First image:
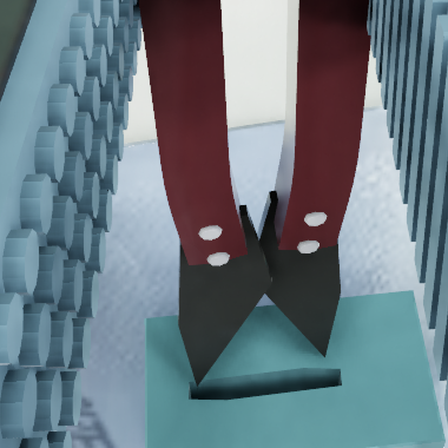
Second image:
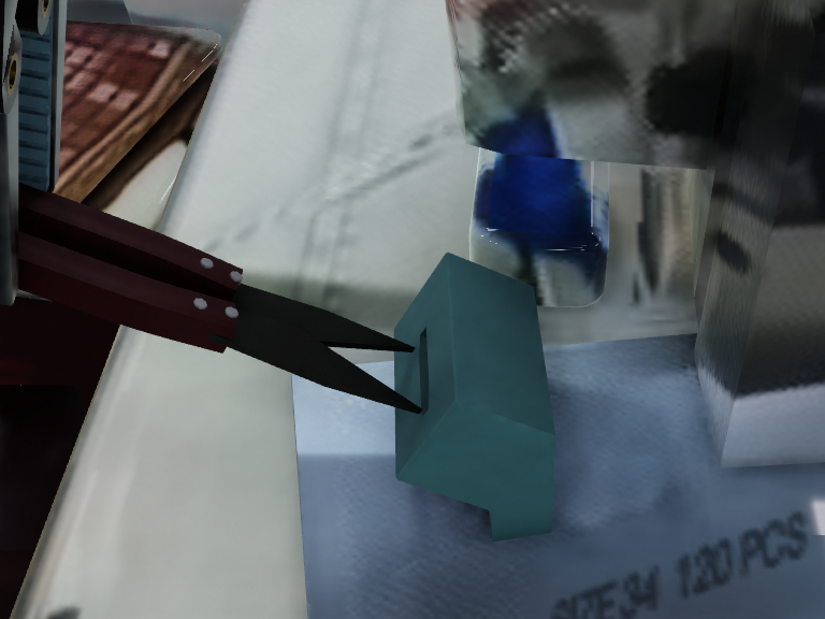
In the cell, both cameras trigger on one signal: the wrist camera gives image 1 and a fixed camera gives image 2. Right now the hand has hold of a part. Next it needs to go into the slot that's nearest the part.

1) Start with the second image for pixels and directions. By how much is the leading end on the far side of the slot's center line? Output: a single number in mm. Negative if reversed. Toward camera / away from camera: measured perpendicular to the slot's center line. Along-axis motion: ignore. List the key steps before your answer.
The second image: leading end at x=417, y=379, slot at x=423, y=370
The first image: leading end at x=261, y=367, slot at x=265, y=383
Let g be the gap along the axis, d the offset away from the second image's camera, and s the offset downward in the second image
s ≈ 2.4 mm
In the second image it looks 0.7 mm out along the axis: 0.94 g + 0.34 d = 0.7
In the first image it looks -0.6 mm across the axis (right is positive): 0.72 d - 0.7 s = -0.6
Solving: g = 0.2 mm, d = 1.5 mm
So: +1.5

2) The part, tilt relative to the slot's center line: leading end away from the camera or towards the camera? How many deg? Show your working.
Leading end at x=417, y=379
50 mm back along its center line: x=203, y=303
If it were straight, that would be at x=204, y=302
The difference has a component of 0.4 px away from the camera
At about 0.8 px/mm, that's 0.4 / 0.8 = 0.5 mm
Its back end leans asin(0.5 / 50) = 1° that way, so its leading end points towards the camera
So: Towards, 1 deg

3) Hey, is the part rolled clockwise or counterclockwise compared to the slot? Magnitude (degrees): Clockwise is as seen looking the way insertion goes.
Counterclockwise, 7 deg

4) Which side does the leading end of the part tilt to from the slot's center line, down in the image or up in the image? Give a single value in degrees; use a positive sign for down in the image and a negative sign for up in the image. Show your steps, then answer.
Leading end at x=417, y=379
50 mm back along its center line: x=203, y=303
If it were straight, that would be at x=204, y=302
The difference has a component of 0.7 px down in the image
At about 4.83 px/mm, that's 0.7 / 4.83 = 0.1 mm
Its back end leans asin(0.1 / 50) = 0° that way
So: 0
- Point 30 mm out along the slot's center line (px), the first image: x=263, y=296
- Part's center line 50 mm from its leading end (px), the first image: x=258, y=201
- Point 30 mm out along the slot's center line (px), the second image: x=298, y=324
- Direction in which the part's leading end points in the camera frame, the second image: [0.89, 0.34, 0.31]
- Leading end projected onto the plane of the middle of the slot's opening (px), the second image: x=418, y=380
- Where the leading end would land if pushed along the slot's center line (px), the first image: x=261, y=368

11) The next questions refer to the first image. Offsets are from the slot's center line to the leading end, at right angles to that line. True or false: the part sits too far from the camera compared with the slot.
True
